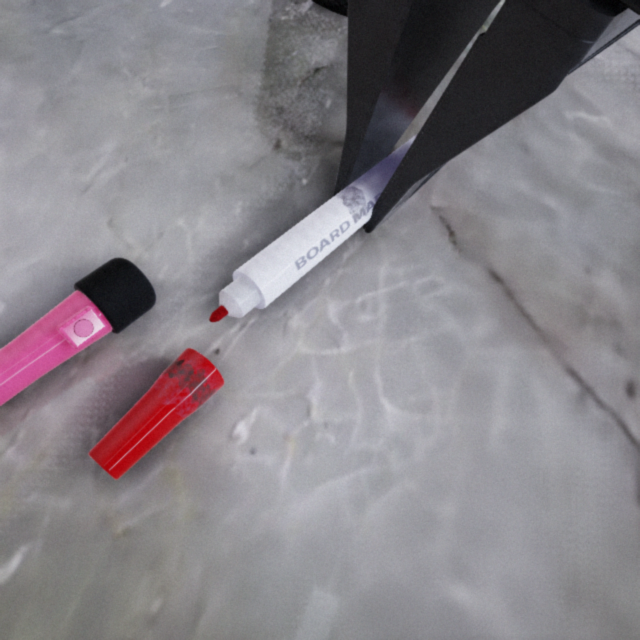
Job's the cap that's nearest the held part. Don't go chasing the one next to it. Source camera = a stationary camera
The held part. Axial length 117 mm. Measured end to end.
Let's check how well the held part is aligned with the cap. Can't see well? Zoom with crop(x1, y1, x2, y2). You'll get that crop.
crop(90, 240, 300, 450)
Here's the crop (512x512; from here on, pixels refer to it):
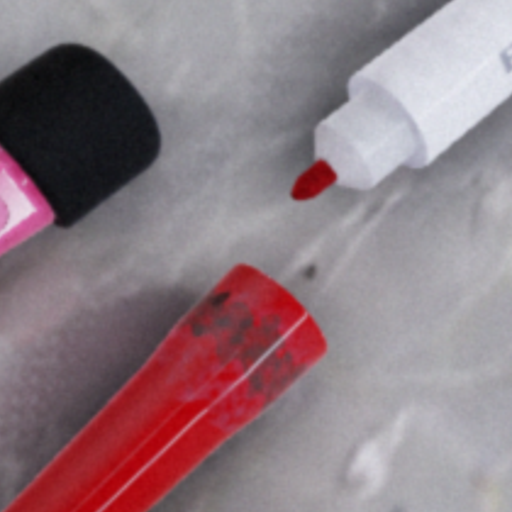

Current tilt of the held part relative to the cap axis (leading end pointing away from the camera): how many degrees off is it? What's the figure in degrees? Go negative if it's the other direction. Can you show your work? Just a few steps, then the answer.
Leading end at (292, 198)
30 mm back along its center line: (472, 55)
If it were straight, that would be at (459, 46)
The difference has a component of 3.9 px towards the camera
At about 4.02 px/mm, that's 3.9 / 4.02 = 1.0 mm
Its rear end leans asin(1.0 / 30) = 2° that way, so its leading end points away from the camera
Answer: +2

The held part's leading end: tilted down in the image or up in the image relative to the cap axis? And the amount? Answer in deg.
4° up

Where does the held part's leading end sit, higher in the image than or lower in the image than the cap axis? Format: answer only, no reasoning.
higher

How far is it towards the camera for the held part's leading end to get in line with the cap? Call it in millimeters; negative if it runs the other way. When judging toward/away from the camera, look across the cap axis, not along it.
+0.8
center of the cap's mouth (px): (281, 308)
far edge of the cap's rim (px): (269, 317)
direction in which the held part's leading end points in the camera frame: [-0.65, 0.60, -0.46]
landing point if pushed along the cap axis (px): (227, 257)
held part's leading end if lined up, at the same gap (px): (344, 248)
